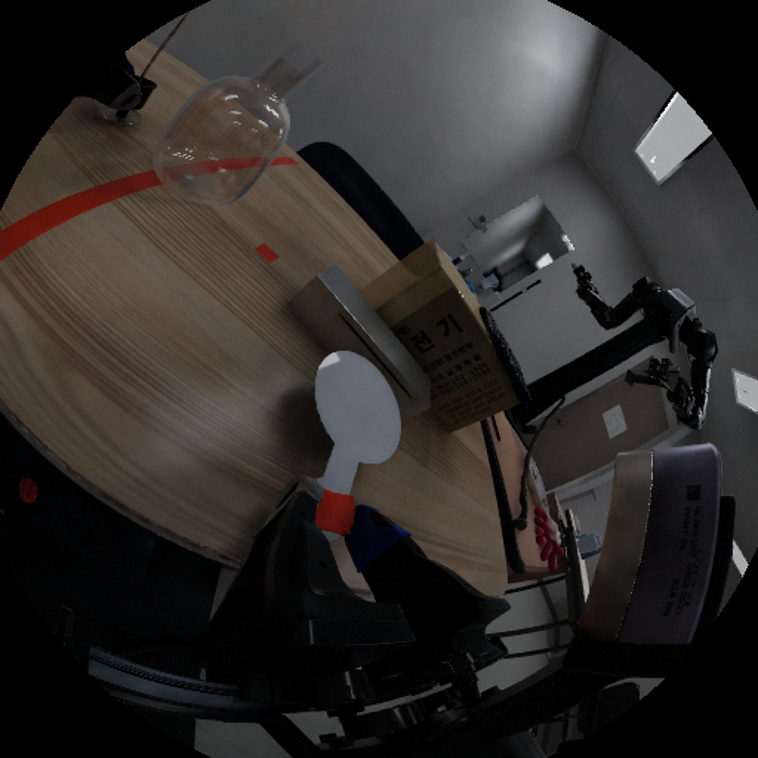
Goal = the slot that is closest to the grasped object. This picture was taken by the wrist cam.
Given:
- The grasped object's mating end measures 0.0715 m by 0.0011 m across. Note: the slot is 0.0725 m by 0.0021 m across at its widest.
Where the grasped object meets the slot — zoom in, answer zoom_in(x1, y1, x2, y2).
zoom_in(190, 250, 550, 610)
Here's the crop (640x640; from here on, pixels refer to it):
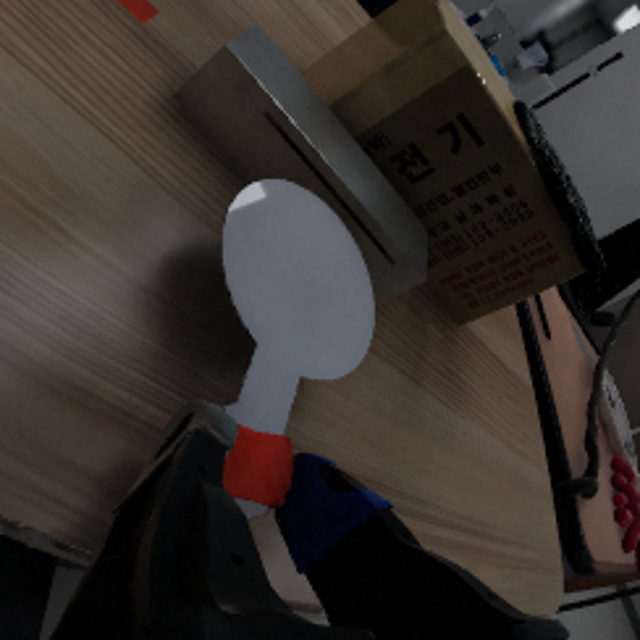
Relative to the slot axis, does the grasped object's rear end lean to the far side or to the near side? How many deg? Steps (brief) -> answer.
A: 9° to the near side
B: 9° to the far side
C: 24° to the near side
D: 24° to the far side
Leading end at (329, 208)
50 mm back along its center line: (296, 307)
If it were straight, that would be at (299, 291)
The difference has a component of 17.6 px to the far side
At about 2.32 px/mm, that's 17.6 / 2.32 = 7.6 mm
Its rear end leans asin(7.6 / 50) = 9° that way, so its leading end points to the near side
Answer: B
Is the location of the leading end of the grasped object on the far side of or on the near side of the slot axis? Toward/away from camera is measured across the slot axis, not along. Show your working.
Leading end at (329, 208), slot at (333, 192)
Gap along the axis ≈ 17.8 mm
Pushed straight in, it lands at (337, 186)
Its miss has a component of 7.1 px to the near side
Scale that way ≈ 2.07 px/mm
Offset = 7.1 / 2.07 = 3.4 mm
Answer: Near side
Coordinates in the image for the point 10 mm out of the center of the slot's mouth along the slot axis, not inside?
(329, 204)
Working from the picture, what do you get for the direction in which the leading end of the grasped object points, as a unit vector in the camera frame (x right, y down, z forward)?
[0.20, -0.66, 0.73]
